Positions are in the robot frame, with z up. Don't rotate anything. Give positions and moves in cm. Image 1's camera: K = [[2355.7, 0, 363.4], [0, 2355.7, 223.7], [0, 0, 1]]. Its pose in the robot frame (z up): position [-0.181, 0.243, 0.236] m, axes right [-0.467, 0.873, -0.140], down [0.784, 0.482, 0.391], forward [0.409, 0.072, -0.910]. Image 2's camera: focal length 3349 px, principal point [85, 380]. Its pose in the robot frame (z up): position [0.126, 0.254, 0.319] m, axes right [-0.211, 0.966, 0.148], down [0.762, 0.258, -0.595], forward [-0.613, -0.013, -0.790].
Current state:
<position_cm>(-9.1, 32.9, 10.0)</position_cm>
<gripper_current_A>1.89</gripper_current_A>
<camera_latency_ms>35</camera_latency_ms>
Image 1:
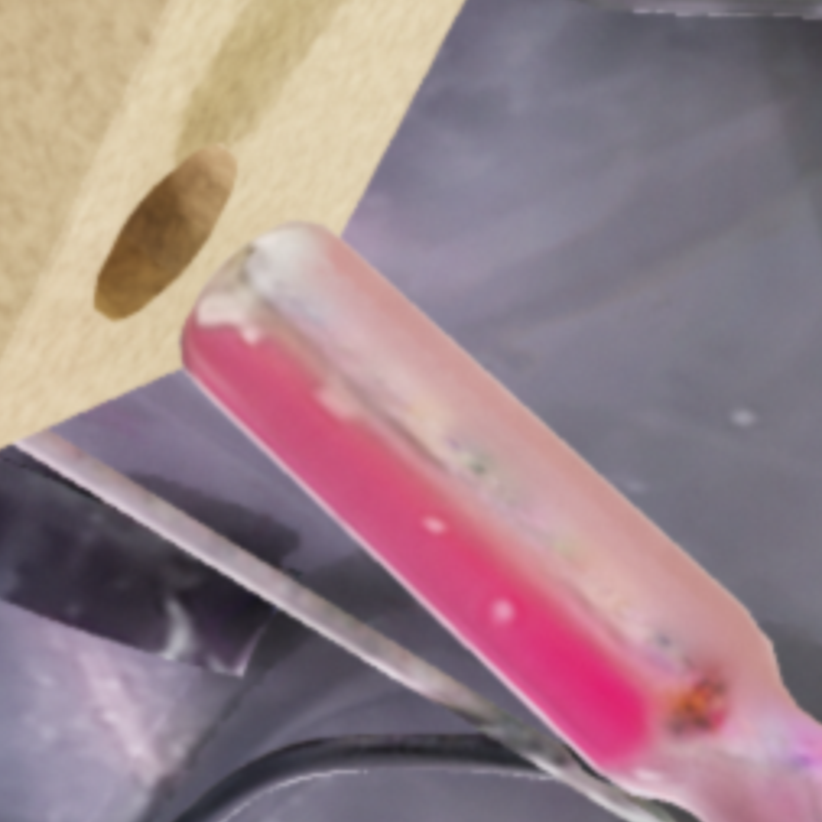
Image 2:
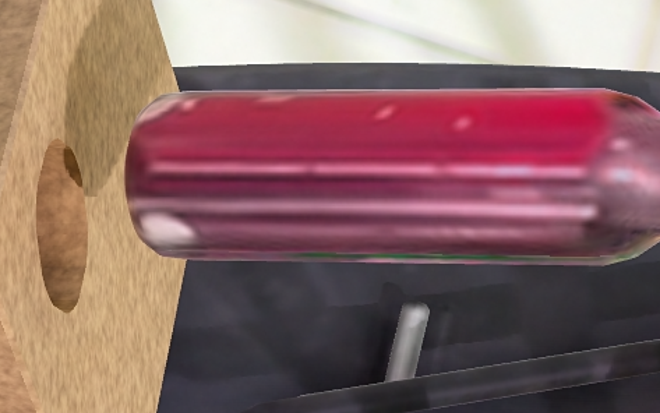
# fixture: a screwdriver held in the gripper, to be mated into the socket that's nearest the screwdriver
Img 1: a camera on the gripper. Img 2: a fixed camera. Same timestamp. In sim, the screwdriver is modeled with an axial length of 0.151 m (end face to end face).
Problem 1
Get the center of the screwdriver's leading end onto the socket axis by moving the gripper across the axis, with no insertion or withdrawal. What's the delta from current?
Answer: (0.3, 0.2, -0.4)

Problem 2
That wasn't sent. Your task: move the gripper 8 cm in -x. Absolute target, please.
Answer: (-17.1, 32.9, 10.0)
